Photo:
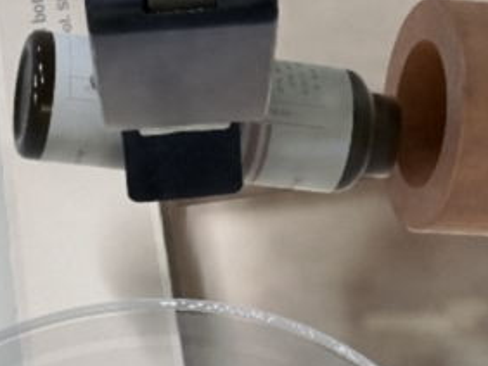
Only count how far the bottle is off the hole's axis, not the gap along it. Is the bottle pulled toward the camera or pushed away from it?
pulled

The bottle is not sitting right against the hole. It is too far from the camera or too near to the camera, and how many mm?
Too near to the camera, by 4.5 mm.

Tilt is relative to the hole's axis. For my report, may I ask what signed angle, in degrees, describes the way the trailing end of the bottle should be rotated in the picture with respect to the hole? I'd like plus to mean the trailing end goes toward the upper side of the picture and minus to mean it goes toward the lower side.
-2.6°

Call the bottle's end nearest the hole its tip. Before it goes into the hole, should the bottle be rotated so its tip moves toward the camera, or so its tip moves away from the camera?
It should be rotated so its tip moves away from the camera.

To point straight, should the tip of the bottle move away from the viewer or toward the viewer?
away

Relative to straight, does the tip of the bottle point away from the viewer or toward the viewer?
toward

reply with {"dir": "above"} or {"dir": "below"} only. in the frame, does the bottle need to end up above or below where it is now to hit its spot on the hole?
{"dir": "above"}

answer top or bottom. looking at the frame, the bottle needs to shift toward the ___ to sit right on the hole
top

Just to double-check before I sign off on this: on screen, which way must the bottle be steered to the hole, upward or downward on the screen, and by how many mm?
Upward, 4.7 mm
